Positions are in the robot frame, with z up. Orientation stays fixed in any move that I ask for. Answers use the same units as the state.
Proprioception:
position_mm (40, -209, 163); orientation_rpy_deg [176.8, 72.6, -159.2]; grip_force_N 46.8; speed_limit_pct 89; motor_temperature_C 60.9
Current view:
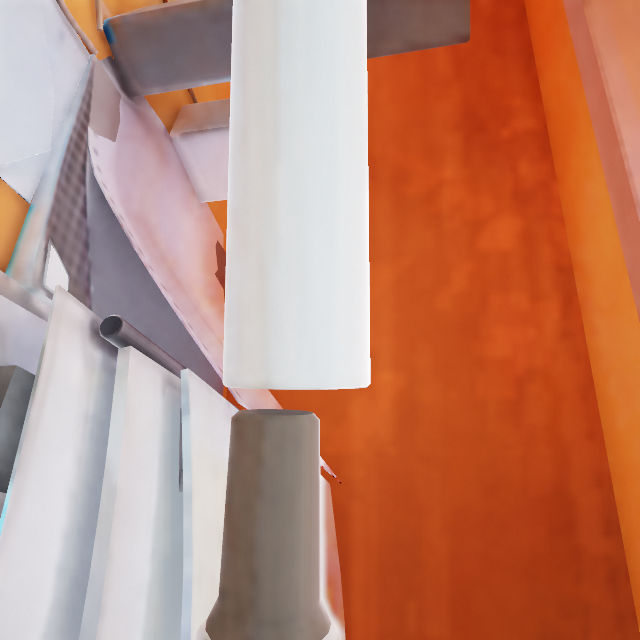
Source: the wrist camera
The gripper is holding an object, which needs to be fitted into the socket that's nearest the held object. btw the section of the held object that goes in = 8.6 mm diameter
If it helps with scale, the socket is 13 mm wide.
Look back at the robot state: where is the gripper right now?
(40, -209, 163)
